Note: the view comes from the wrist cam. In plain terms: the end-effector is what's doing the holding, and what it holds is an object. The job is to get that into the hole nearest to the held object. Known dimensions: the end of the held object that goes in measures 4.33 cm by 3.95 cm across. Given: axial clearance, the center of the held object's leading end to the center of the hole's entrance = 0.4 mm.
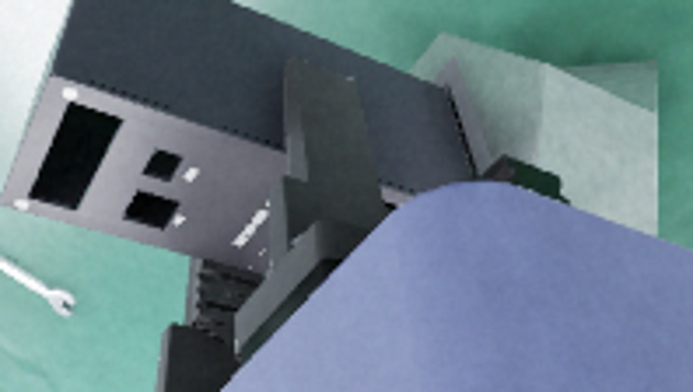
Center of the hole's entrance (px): [417, 192]
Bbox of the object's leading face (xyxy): [368, 90, 489, 310]
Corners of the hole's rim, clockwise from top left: [447, 80], [492, 215], [385, 311], [363, 176]
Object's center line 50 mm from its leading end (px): [244, 138]
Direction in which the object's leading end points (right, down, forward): [0.88, 0.32, 0.35]
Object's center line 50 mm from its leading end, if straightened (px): [245, 137]
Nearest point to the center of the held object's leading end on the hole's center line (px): [416, 192]
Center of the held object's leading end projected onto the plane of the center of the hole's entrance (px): [421, 198]
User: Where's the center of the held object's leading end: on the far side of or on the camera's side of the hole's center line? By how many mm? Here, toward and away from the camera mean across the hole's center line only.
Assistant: Camera's side, 2.4 mm
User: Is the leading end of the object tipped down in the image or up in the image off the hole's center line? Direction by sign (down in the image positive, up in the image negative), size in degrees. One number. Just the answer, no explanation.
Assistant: 0
